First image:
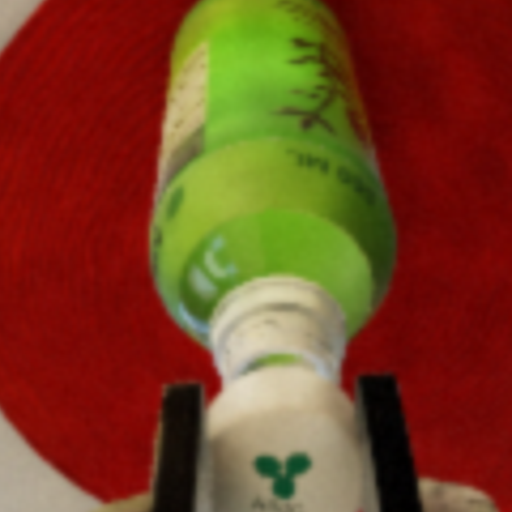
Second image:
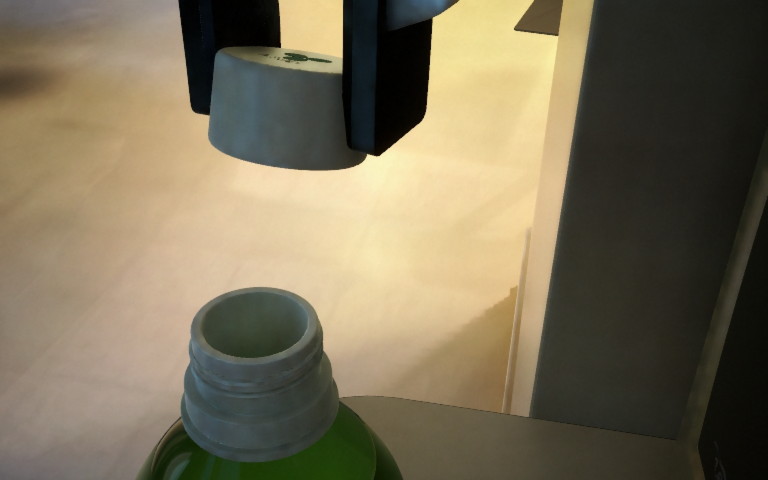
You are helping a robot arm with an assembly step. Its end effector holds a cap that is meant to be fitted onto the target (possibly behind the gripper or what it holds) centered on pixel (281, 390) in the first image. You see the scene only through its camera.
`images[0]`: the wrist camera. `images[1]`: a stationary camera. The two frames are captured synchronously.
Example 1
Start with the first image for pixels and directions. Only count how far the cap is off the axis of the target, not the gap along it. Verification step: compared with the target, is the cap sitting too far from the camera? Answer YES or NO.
NO

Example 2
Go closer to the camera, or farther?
Farther.

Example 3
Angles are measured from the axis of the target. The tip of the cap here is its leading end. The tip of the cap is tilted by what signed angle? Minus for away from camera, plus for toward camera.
-15°

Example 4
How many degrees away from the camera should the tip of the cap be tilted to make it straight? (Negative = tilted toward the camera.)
-15°

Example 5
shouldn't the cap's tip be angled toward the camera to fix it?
yes
